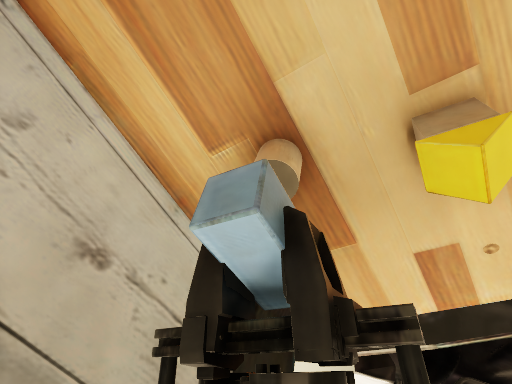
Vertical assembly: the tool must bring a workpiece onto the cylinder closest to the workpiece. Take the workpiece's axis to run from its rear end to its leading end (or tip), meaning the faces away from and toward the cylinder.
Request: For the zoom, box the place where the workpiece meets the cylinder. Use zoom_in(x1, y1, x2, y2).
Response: zoom_in(170, 120, 370, 320)
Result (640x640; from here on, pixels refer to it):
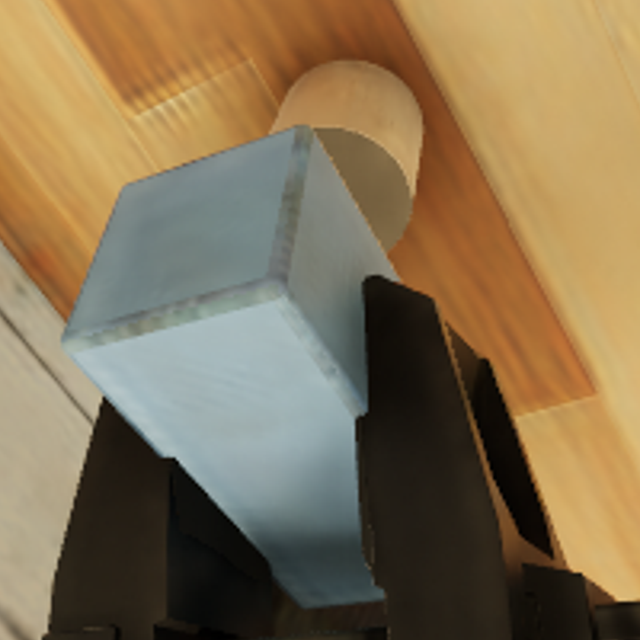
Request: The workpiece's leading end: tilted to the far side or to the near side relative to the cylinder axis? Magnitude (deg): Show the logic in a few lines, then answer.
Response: If it were straight, the workpiece would be seen about 38° from end-on
It's seen about 47° from end-on
Its rear end leans 47 - 38 = 9° to the far side, so its leading end points to the near side
Final answer: near side, 9 degrees
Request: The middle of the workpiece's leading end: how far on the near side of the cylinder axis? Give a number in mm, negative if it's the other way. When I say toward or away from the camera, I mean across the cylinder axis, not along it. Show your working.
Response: Leading end at x=315, y=308, cylinder at x=329, y=200
Gap along the axis ≈ 33.3 mm
Pushed straight on, it lands at x=346, y=192
Its miss has a component of 12.7 px to the near side
Scale that way ≈ 4.98 px/mm
Offset = 12.7 / 4.98 = 2.6 mm
Final answer: 2.6
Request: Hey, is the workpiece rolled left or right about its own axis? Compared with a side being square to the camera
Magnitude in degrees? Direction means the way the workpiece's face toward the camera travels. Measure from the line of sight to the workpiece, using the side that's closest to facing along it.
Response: left, 32 degrees
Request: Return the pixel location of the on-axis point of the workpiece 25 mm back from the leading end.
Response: x=293, y=455
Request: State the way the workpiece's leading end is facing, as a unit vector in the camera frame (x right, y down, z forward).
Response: [0.14, -0.66, 0.74]
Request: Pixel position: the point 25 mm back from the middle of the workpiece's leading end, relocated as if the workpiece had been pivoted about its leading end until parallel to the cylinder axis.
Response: x=283, y=433
